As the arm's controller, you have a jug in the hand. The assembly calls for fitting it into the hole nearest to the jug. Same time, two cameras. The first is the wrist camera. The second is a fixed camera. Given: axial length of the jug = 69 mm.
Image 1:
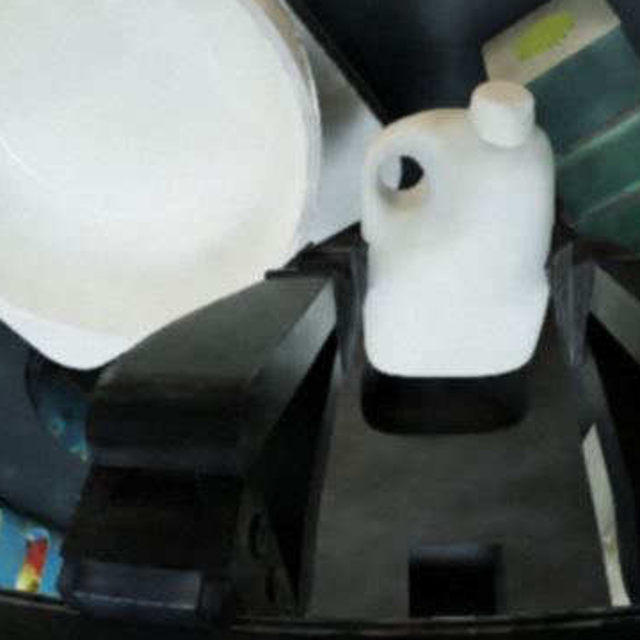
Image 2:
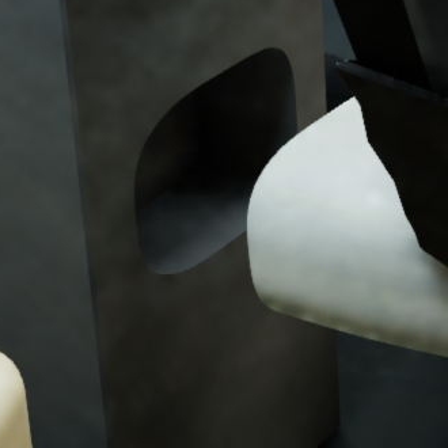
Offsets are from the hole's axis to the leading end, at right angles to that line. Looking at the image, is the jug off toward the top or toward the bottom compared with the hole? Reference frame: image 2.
It's off toward the bottom of the image.
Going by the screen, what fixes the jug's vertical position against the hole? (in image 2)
Bring it higher
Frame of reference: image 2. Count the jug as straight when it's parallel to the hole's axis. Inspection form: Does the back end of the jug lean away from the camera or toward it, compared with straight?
The back end leans 2° toward the camera.
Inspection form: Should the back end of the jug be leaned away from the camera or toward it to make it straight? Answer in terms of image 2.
The back end should be leaned 2° away from the camera.
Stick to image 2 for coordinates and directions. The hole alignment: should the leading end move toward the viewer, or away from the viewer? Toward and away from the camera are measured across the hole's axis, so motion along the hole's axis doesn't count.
Toward
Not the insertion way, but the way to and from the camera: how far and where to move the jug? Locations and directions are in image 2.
1 mm closer to the camera
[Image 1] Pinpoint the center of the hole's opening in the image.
[445, 389]
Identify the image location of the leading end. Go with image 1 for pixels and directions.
[449, 335]
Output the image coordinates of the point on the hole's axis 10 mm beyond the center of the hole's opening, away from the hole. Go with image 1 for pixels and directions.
[447, 364]
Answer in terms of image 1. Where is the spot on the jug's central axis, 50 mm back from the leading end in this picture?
[464, 171]
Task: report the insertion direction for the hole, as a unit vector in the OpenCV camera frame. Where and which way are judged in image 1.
[-0.02, 0.75, 0.66]
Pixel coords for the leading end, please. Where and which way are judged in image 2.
[322, 198]
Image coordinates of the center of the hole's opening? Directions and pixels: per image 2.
[220, 162]
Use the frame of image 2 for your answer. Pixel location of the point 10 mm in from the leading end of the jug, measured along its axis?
[380, 211]
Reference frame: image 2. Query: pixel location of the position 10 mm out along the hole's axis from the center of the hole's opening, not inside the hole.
[273, 175]
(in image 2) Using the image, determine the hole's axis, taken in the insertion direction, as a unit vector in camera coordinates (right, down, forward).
[-0.71, -0.16, 0.69]
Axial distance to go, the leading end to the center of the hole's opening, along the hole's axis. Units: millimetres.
19 mm
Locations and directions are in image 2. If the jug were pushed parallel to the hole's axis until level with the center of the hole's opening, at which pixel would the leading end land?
[220, 172]
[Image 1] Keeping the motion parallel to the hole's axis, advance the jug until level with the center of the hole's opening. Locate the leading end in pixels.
[446, 384]
